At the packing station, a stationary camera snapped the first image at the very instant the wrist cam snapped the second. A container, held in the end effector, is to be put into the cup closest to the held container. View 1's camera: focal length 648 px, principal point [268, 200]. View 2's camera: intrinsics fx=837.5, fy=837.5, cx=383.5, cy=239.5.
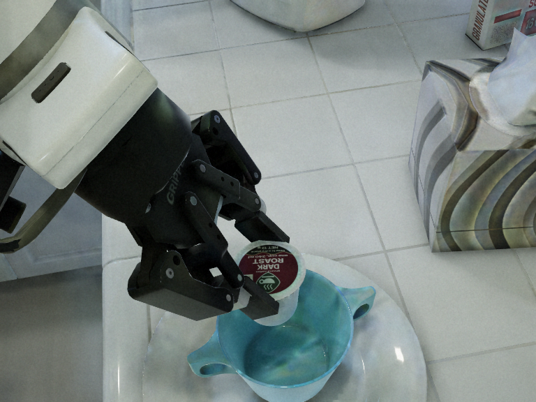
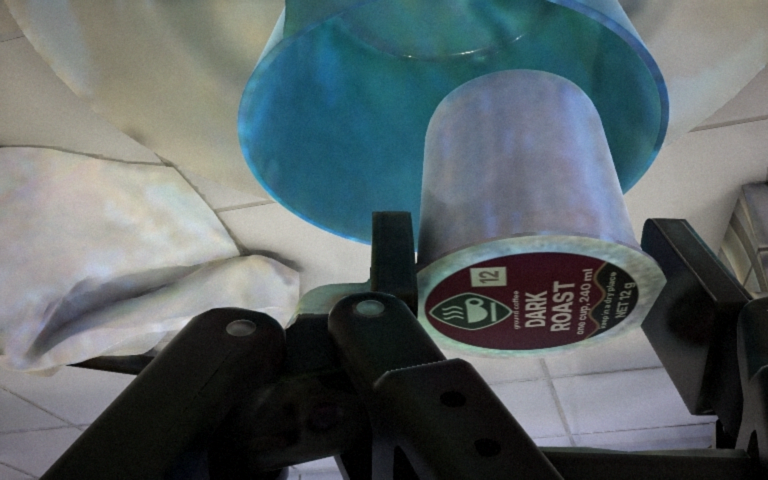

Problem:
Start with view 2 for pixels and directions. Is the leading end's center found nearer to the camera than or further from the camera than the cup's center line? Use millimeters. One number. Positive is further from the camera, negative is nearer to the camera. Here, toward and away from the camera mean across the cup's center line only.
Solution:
-9
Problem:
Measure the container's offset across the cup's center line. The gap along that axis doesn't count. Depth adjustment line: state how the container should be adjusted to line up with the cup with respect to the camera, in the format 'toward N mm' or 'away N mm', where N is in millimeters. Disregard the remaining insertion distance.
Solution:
away 9 mm
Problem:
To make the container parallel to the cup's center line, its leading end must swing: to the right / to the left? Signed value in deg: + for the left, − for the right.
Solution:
-0.7
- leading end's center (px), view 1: [271, 305]
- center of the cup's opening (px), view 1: [284, 322]
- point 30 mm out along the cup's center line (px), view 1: [283, 300]
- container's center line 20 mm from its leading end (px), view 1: [269, 290]
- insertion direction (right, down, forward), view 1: [0.05, 0.65, 0.76]
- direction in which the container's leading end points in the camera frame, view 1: [0.06, 0.66, 0.75]
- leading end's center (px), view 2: [510, 120]
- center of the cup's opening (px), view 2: [449, 147]
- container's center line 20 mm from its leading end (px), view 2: [518, 195]
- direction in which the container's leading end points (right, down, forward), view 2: [0.00, -0.85, 0.53]
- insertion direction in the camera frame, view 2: [0.01, -0.85, 0.52]
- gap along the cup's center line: 1 mm
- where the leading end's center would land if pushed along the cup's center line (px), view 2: [510, 118]
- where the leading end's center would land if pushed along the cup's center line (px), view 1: [271, 306]
